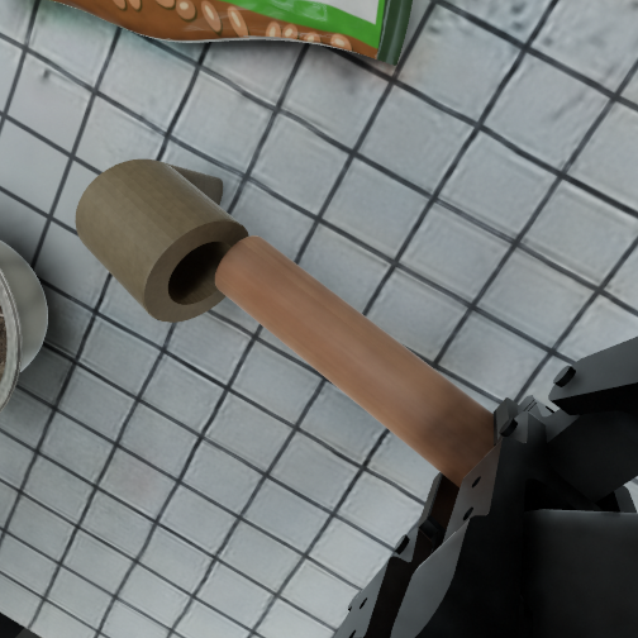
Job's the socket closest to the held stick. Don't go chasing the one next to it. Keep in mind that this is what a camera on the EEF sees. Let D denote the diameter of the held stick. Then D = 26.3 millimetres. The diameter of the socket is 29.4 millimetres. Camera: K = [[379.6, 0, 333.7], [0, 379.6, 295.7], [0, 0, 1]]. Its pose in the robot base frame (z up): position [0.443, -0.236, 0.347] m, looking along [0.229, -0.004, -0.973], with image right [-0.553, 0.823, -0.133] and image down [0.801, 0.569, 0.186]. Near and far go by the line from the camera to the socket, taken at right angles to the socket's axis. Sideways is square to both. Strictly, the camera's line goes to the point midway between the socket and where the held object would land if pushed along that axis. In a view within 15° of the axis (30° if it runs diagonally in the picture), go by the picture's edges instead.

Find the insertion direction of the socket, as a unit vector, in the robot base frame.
[0.00, -0.94, -0.33]
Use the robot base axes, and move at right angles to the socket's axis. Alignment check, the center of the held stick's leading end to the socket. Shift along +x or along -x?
+x
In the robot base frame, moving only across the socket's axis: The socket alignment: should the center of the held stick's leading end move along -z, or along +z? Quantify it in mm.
8.0 mm +z
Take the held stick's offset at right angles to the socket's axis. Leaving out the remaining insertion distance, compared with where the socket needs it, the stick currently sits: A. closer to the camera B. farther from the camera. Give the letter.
B
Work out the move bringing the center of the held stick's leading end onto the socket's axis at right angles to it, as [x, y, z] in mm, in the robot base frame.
[9.9, -2.8, 8.0]
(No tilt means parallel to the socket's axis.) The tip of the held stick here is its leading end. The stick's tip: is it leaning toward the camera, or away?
toward
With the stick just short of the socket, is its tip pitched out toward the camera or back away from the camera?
Out toward the camera
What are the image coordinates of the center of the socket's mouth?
(203, 274)
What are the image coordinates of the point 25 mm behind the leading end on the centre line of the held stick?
(285, 299)
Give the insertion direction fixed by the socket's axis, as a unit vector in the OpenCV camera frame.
[-0.73, -0.60, 0.33]
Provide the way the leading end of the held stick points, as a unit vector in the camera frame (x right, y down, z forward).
[-0.78, -0.60, 0.19]
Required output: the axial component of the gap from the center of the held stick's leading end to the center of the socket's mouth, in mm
4.4
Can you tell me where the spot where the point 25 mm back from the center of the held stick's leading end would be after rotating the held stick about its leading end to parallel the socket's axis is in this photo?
(281, 299)
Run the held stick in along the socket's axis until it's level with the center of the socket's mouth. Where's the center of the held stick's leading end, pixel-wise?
(230, 255)
